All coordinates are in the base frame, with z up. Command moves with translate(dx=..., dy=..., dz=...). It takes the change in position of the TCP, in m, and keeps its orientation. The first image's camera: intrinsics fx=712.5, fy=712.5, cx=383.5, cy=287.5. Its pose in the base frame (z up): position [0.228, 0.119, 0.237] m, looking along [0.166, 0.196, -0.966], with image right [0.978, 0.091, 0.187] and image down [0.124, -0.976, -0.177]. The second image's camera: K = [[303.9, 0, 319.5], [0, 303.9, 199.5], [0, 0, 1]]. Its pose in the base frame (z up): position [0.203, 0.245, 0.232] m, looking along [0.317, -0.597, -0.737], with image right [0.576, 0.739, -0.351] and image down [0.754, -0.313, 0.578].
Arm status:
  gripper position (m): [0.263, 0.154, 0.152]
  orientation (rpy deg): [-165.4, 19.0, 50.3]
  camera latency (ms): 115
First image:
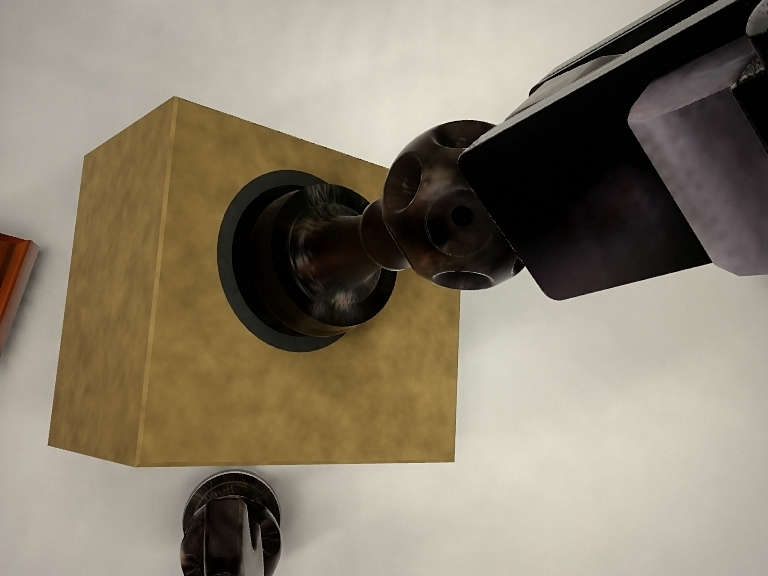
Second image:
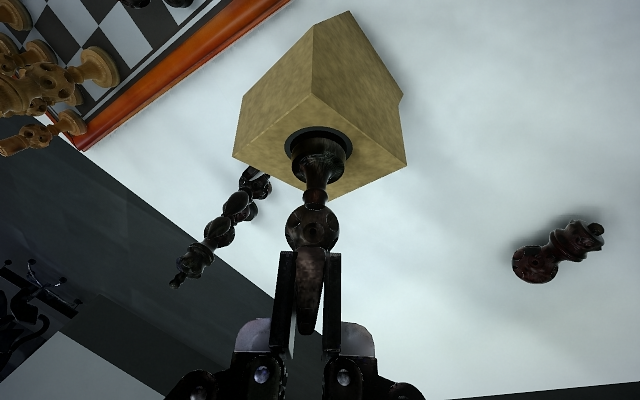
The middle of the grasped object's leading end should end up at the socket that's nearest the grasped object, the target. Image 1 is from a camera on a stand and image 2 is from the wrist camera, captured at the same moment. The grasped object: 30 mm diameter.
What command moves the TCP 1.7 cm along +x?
translate(dx=0.017, dy=0.000, dz=0.000)
